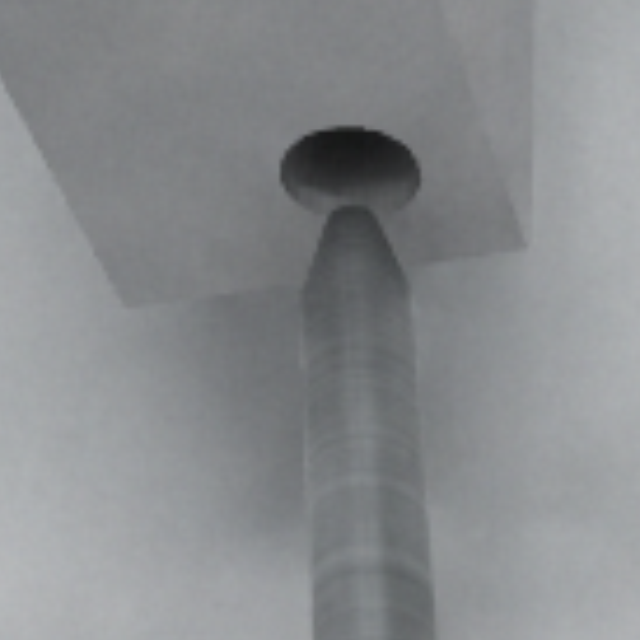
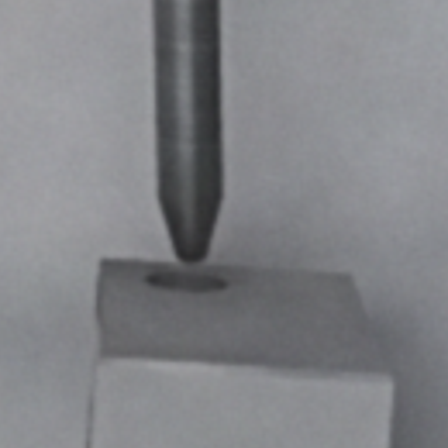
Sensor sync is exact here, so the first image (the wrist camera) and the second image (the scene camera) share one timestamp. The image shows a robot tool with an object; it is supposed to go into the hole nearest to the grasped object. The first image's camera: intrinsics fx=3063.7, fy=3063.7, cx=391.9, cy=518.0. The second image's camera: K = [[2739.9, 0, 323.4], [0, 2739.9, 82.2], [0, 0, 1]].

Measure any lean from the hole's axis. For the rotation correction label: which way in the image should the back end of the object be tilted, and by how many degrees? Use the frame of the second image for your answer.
Right, 5°
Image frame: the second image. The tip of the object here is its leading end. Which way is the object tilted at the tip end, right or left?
Right
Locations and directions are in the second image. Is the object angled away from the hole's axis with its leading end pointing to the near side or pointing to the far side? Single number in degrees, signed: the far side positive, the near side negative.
2
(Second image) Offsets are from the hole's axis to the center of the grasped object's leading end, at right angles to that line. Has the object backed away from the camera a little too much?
Yes
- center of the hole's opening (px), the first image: x=350, y=174
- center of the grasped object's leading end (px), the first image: x=351, y=219
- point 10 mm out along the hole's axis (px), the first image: x=342, y=321
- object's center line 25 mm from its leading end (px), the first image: x=372, y=592
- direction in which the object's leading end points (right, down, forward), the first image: [-0.05, -0.78, 0.62]
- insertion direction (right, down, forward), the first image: [0.04, -0.82, 0.57]
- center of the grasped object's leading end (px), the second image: x=191, y=260
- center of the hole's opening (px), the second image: x=187, y=282
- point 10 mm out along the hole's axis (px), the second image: x=195, y=173
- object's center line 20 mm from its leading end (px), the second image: x=186, y=43
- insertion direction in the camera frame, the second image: [-0.08, 0.99, 0.14]
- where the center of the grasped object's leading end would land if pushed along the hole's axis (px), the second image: x=190, y=278
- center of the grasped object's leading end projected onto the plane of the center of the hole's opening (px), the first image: x=353, y=194
